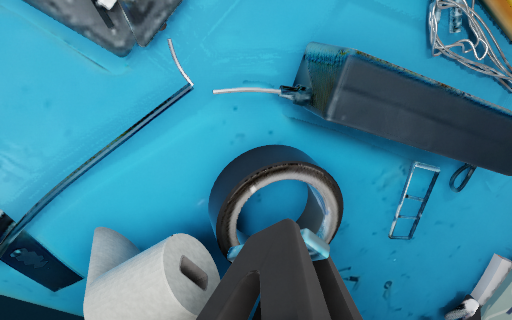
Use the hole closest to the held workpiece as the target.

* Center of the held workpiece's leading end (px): [238, 260]
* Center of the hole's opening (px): [194, 273]
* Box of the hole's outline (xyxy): [179, 254, 207, 291]
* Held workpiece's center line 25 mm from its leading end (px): [305, 246]
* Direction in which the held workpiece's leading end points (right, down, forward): [-0.66, 0.30, 0.68]
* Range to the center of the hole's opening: 12.7 cm
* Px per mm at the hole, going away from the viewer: 2.0
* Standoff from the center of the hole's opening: 16 mm
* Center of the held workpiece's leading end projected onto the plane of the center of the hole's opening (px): [196, 281]
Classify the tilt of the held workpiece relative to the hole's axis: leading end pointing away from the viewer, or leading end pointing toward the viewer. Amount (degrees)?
Away, 22°
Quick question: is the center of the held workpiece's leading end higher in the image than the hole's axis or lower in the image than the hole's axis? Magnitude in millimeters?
Lower, 2 mm
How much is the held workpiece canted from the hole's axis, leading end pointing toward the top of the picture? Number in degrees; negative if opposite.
9
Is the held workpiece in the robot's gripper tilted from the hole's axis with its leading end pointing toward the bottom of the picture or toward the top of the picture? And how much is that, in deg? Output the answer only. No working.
Up, 9°
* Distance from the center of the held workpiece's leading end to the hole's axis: 2 mm
